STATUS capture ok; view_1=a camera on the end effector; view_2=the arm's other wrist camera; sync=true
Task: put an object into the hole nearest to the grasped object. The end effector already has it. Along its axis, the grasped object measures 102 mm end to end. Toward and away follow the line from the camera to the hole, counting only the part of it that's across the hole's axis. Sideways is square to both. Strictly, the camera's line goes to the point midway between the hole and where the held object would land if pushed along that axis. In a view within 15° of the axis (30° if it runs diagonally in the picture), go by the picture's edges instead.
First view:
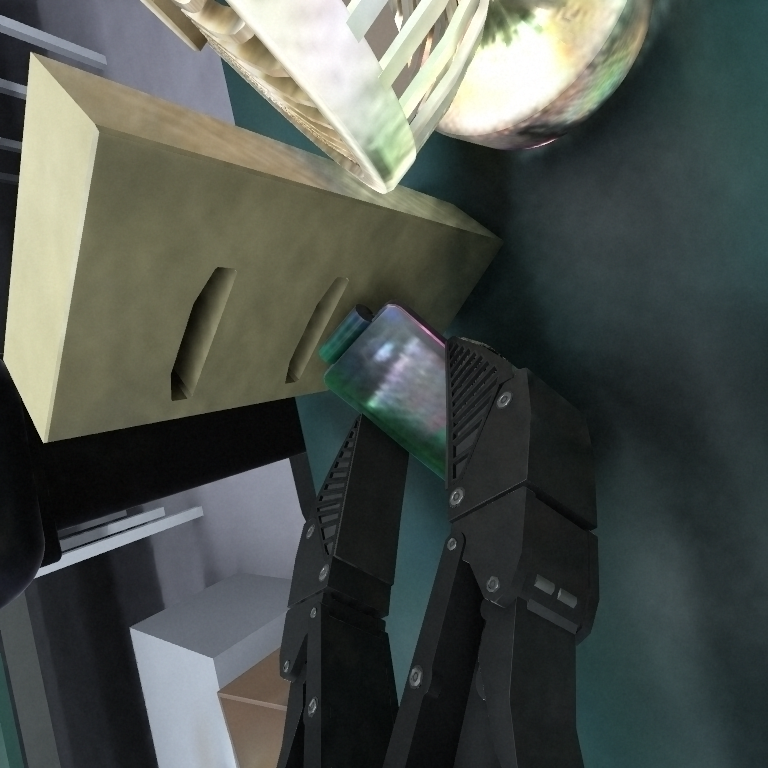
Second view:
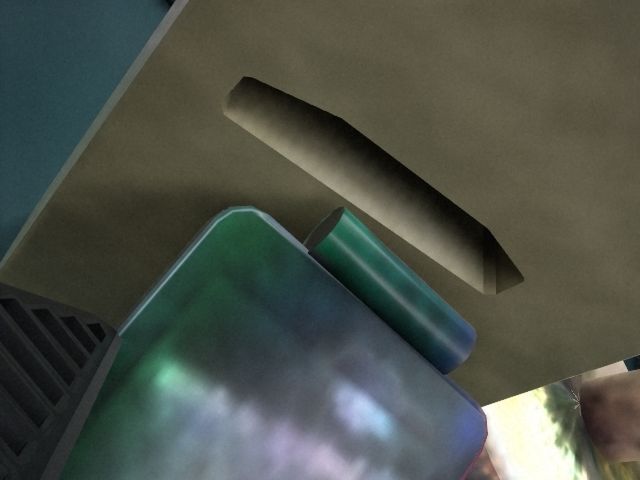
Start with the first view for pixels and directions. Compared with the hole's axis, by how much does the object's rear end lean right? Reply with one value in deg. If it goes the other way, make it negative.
7
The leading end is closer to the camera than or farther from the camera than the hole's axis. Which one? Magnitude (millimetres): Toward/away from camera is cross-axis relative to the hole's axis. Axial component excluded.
0.6 mm closer
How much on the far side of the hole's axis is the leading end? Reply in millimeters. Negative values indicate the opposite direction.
-0.6
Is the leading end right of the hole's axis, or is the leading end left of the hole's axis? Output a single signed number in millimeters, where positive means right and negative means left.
8.4
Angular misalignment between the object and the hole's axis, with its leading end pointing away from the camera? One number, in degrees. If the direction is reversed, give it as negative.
-33
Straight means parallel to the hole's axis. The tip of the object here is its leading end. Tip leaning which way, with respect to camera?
Toward the camera.
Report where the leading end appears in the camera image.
(337, 327)
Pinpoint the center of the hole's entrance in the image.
(312, 333)
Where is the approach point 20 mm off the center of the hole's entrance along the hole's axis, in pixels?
(343, 367)
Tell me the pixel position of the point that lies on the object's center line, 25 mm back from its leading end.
(386, 368)
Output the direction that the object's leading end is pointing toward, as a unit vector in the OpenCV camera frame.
[-0.76, -0.63, -0.17]
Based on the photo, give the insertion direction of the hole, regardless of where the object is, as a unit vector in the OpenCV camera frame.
[-0.64, -0.66, 0.40]
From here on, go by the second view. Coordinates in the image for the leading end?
(407, 268)
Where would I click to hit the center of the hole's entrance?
(392, 196)
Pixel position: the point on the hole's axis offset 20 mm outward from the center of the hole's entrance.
(377, 317)
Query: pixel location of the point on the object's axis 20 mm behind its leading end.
(321, 385)
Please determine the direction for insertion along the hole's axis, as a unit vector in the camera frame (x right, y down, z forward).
[0.16, -0.75, 0.64]
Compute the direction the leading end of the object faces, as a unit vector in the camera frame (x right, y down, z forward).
[0.60, -0.76, 0.26]
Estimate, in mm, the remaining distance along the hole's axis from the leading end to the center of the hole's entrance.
6.0 mm
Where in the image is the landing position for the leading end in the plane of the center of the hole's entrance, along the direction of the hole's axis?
(410, 236)
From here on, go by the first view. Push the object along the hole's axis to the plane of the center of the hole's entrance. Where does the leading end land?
(327, 318)
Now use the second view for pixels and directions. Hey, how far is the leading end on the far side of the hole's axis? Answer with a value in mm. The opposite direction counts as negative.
7.9
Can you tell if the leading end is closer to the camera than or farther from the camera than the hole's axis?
farther
